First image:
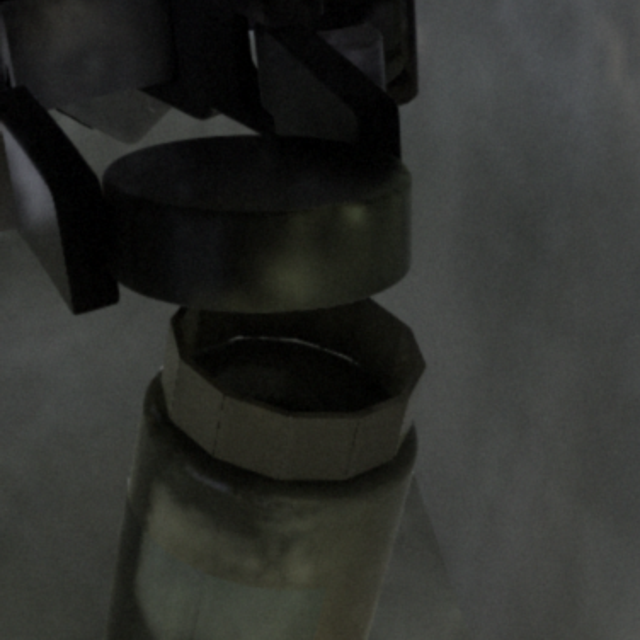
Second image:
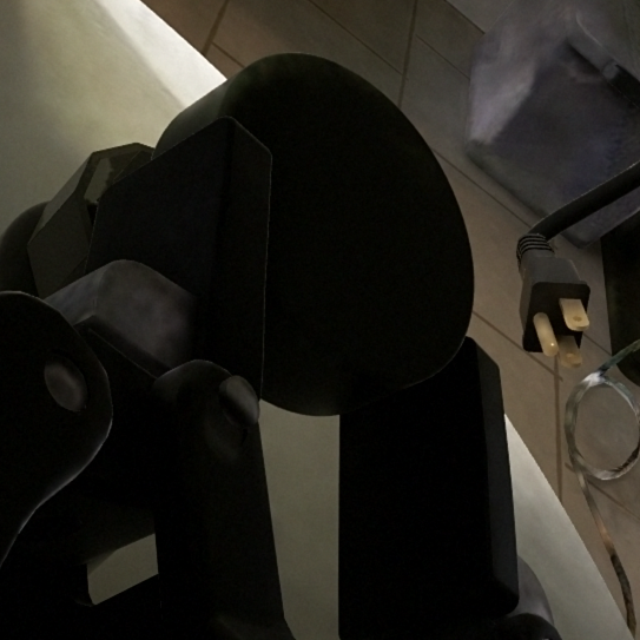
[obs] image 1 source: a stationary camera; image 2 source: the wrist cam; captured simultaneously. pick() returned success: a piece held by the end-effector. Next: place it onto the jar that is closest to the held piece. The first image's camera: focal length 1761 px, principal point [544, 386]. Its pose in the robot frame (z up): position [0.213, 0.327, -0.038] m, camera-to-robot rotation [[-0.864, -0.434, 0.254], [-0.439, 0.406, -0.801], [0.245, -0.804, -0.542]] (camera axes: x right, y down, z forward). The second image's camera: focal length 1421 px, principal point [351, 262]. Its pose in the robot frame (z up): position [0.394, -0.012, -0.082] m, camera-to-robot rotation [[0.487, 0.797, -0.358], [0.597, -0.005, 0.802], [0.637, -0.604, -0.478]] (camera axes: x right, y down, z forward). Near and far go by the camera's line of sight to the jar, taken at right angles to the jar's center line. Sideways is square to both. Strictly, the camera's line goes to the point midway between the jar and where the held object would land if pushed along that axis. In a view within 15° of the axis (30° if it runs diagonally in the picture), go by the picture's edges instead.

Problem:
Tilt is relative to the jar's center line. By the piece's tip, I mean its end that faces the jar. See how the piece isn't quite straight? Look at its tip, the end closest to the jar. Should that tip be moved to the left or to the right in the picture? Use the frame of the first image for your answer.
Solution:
Left
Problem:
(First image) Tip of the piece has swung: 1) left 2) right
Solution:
2
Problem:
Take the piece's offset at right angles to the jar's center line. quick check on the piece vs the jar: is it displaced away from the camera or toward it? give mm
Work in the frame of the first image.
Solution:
away from the camera, 2.8 mm
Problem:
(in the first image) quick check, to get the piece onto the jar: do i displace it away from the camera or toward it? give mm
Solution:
toward the camera, 2.8 mm
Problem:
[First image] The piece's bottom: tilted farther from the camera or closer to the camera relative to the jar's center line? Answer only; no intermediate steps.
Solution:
closer
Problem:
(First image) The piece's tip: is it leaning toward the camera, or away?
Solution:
toward
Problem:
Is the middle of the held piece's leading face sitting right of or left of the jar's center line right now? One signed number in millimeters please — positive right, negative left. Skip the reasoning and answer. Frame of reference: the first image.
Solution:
-7.8
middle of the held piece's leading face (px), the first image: [261, 264]
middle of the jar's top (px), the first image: [300, 342]
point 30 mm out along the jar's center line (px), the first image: [336, 168]
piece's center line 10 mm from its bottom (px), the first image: [260, 199]
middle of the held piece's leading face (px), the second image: [280, 254]
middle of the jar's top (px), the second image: [198, 252]
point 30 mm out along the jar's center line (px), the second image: [340, 105]
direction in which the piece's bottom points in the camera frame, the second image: [-0.69, 0.36, 0.63]
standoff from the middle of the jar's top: 10.4 mm
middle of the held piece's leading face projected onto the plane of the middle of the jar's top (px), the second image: [232, 302]
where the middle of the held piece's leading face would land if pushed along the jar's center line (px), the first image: [250, 322]
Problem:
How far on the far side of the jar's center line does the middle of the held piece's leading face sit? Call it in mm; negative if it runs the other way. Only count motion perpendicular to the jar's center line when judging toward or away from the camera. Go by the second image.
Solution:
-2.8
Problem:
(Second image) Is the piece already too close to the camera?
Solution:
Yes
